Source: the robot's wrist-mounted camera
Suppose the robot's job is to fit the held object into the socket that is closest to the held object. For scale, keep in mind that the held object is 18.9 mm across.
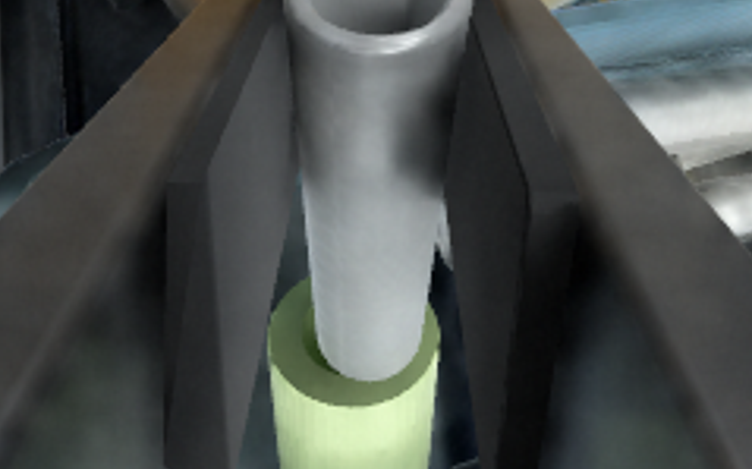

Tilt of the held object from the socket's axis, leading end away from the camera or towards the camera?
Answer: Away
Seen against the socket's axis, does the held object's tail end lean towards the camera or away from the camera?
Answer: Towards
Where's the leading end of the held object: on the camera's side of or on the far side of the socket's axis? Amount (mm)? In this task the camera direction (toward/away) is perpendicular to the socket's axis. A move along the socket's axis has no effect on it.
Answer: Camera's side, 4.1 mm
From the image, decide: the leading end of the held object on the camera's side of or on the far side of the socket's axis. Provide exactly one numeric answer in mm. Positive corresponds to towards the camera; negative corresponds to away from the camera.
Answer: 4.1
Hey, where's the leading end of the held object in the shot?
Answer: (368, 329)
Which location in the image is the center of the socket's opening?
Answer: (353, 329)
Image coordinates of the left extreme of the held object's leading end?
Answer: (316, 329)
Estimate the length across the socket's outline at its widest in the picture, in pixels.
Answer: 105 px
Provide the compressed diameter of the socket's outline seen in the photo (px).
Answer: 88 px
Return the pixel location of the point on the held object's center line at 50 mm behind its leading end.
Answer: (373, 166)
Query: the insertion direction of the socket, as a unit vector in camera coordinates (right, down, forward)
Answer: [-0.01, 0.86, 0.52]
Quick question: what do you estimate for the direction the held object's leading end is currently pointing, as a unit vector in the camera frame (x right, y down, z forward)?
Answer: [-0.02, 0.69, 0.72]
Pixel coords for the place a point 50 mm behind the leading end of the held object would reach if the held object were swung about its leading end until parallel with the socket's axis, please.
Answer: (371, 100)
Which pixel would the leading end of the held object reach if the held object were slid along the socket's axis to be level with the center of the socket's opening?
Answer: (368, 347)
